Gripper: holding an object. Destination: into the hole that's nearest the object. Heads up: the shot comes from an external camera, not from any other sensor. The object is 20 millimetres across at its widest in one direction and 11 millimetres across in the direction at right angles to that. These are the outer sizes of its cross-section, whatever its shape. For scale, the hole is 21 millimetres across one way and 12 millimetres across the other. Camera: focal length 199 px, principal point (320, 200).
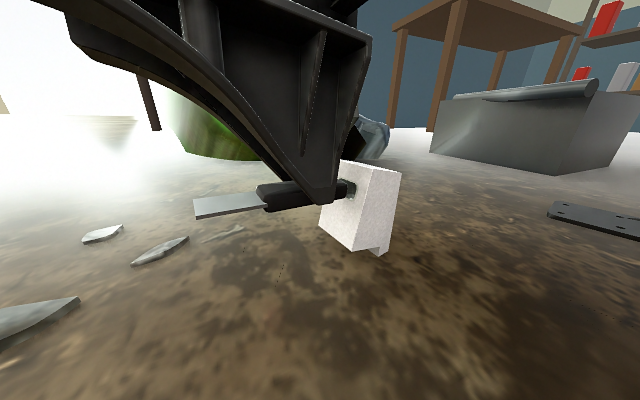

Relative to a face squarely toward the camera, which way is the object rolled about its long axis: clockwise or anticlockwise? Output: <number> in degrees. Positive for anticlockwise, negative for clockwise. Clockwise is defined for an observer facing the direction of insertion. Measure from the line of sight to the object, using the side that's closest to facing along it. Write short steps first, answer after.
Across its leading end, its midline runs from (339, 192) to (341, 179)
Square to the camera, that would run from (341, 193) to (339, 179)
So it's rolled about 26° clockwise
Final answer: -26
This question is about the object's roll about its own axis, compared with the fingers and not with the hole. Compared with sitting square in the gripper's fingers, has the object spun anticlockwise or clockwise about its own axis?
Clockwise
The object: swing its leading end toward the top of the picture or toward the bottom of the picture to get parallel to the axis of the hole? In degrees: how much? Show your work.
Leading end at (340, 186)
50 mm back along its center line: (270, 197)
If it were straight, that would be at (270, 181)
The difference has a component of 16.0 px toward the bottom of the picture
At about 1.82 px/mm, that's 16.0 / 1.82 = 8.8 mm
Its rear end leans asin(8.8 / 50) = 10° that way, so its leading end points toward the top of the picture
Final answer: Down, 10°
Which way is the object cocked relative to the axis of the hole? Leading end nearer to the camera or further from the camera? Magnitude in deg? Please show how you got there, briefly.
If it were straight, the object would be seen about 50° from end-on
It's seen about 52° from end-on
Its rear end leans 52 - 50 = 2° further from the camera, so its leading end points nearer to the camera
Final answer: Nearer, 2°
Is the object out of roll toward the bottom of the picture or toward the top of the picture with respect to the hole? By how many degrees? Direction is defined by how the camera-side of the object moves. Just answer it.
Down, 5°
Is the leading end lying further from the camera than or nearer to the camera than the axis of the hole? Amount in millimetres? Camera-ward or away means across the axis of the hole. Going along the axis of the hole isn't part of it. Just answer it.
Nearer, 2.9 mm
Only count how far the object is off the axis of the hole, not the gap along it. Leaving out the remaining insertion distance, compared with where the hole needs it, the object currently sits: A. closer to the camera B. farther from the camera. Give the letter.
A
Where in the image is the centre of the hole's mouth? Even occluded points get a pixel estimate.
(345, 188)
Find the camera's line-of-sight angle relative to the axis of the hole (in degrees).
48°
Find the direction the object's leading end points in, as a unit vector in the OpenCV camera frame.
[0.84, -0.16, 0.52]
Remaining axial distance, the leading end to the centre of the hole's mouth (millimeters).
7.6 mm
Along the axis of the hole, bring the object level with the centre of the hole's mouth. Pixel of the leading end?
(348, 187)
